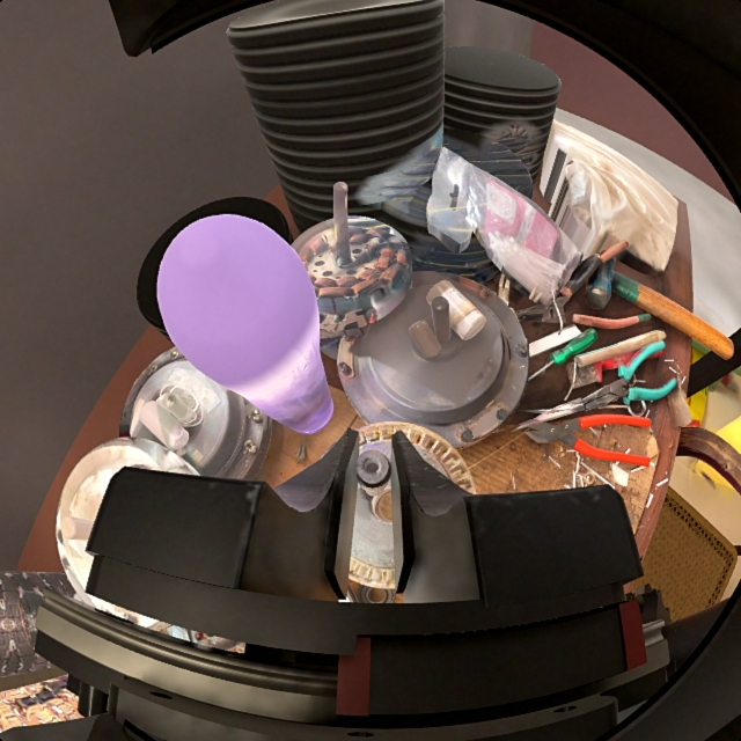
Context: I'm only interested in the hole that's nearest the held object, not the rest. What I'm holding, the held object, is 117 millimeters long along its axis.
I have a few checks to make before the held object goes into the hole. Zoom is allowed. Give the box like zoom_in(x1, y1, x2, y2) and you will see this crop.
zoom_in(320, 430, 440, 550)
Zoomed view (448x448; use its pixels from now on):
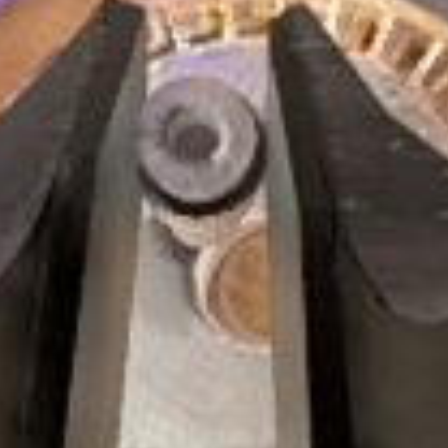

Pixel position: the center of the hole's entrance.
x=262, y=279

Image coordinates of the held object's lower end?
x=204, y=210

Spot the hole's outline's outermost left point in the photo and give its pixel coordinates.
x=192, y=280

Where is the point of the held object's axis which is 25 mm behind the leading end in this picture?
x=203, y=201

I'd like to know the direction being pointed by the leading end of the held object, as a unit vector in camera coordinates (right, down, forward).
[0.02, 0.38, 0.93]

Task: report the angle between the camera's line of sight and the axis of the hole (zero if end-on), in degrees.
3.0 deg

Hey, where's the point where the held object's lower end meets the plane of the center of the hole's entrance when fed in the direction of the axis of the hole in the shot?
x=213, y=218

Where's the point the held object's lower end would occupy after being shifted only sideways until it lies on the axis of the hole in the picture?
x=257, y=276

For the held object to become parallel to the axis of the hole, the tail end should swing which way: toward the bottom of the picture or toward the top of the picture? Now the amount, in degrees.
Up, 0.8 deg

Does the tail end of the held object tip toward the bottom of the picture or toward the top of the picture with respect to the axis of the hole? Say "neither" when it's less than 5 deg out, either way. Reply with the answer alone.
neither

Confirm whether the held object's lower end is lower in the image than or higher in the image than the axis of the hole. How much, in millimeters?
Higher, 12.3 mm

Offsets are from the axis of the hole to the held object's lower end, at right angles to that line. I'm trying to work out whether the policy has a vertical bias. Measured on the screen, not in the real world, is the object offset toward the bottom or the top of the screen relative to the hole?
Top

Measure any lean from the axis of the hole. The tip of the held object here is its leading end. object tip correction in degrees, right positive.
4.6

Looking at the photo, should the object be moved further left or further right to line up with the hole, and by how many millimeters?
Further right, 9.6 mm

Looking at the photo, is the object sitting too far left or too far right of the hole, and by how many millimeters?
Too far left, 9.6 mm
